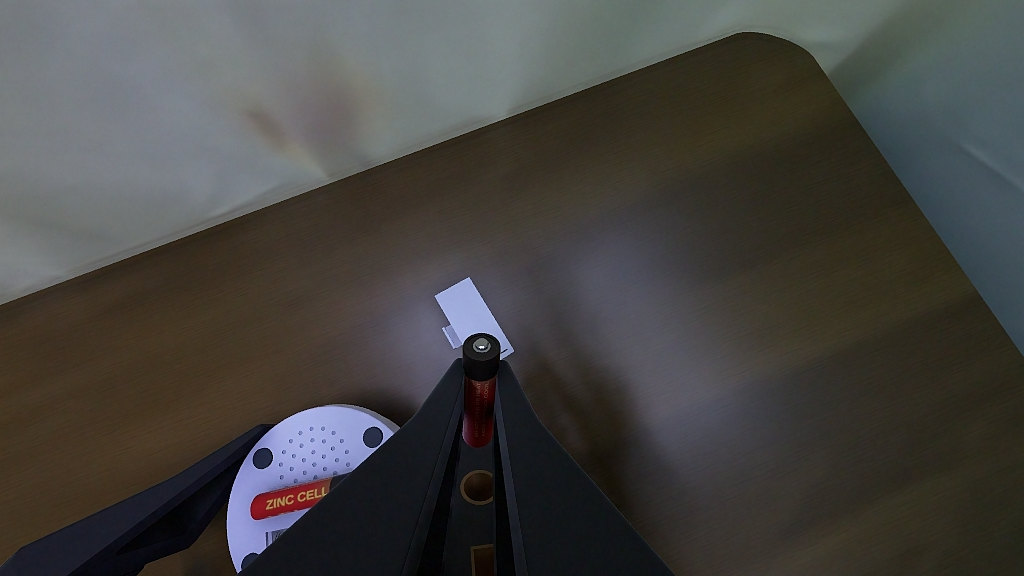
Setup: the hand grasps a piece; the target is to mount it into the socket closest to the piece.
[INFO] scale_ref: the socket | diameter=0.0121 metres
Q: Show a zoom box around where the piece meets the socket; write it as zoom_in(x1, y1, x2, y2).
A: zoom_in(340, 286, 630, 576)
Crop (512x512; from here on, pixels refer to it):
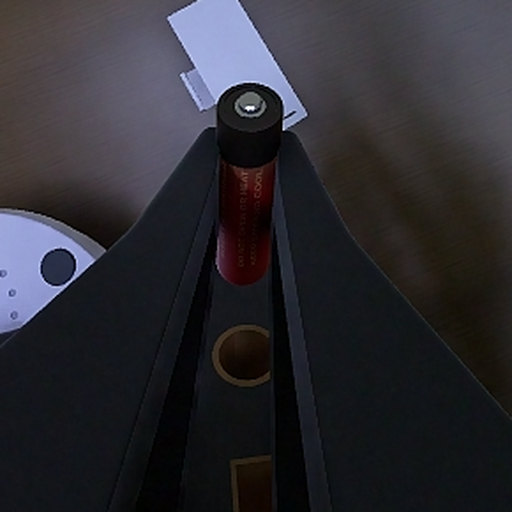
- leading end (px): x=243, y=261
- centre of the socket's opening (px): x=247, y=354
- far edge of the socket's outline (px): x=248, y=329
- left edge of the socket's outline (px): x=218, y=352
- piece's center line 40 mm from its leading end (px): x=249, y=119
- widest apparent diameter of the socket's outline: 57 px
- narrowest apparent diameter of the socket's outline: 51 px
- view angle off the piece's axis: 30°
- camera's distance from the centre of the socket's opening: 15.4 cm

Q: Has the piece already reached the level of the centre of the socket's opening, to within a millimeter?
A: no
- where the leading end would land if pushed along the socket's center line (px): x=236, y=366
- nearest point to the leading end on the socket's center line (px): x=254, y=250

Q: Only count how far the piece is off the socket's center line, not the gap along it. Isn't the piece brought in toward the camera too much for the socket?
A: Yes

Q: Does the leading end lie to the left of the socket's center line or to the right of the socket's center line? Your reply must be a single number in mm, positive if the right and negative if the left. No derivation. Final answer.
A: -2.1

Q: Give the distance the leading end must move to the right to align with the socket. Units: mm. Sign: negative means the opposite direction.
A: 2.1

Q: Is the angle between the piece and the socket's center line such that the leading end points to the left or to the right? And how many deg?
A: 0°

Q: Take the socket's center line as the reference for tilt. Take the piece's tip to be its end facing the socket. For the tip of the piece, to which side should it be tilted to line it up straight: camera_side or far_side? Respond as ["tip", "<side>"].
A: ["tip", "camera_side"]

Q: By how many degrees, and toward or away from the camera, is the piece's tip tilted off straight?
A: 15 degrees, away from the camera.
